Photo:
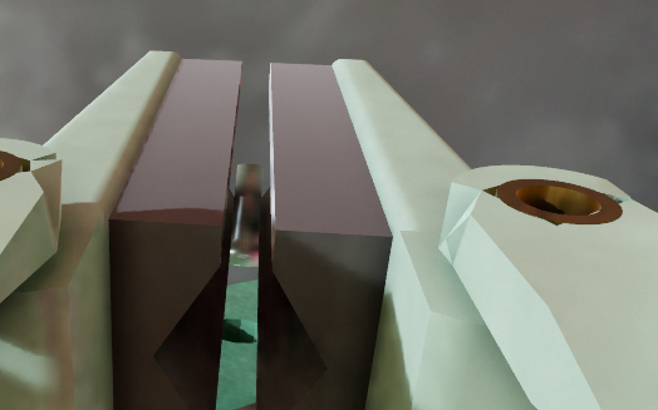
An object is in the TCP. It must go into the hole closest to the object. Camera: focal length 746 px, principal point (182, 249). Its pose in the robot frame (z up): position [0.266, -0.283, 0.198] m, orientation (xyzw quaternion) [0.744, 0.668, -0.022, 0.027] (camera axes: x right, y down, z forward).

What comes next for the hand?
Tilt the object's rear end 21 degrees closer to the camera, pivoting on its leading end. Then push it straight in.

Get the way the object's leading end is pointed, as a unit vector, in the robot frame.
[0.98, -0.19, 0.08]

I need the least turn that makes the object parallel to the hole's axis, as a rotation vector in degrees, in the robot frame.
[4, 21, 0]

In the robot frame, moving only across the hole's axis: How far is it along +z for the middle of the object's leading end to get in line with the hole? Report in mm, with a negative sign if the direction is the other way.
0.0
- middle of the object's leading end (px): (242, 265)
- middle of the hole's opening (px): (238, 330)
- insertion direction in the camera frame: [-0.06, 0.95, 0.30]
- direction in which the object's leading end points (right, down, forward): [-0.09, 0.99, -0.07]
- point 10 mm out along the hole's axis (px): (244, 261)

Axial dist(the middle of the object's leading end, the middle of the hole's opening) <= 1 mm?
no
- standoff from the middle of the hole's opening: 9.4 mm
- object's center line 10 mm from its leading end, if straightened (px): (248, 192)
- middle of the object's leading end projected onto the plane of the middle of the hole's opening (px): (236, 330)
